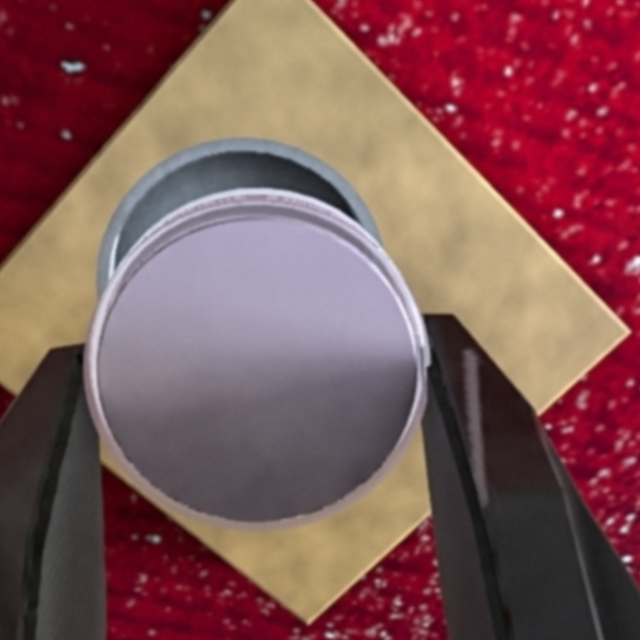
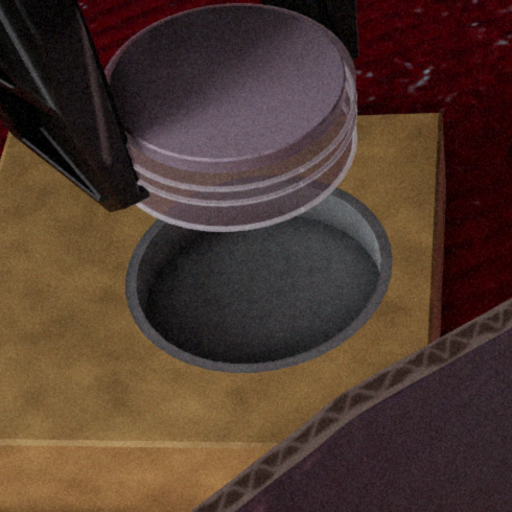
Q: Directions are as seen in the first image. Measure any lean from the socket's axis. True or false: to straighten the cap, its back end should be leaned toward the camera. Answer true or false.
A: false
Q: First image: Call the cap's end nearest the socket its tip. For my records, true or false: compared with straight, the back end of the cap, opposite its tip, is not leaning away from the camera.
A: True
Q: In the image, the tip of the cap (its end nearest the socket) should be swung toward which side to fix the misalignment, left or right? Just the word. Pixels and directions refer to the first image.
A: left
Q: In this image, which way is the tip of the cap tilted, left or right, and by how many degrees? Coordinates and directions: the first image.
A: Right, 3 degrees
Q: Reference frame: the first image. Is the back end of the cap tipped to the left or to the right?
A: left
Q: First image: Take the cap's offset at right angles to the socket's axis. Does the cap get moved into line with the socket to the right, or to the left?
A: left
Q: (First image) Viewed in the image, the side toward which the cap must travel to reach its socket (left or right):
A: Left
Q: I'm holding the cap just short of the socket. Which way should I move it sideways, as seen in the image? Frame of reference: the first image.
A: Left.
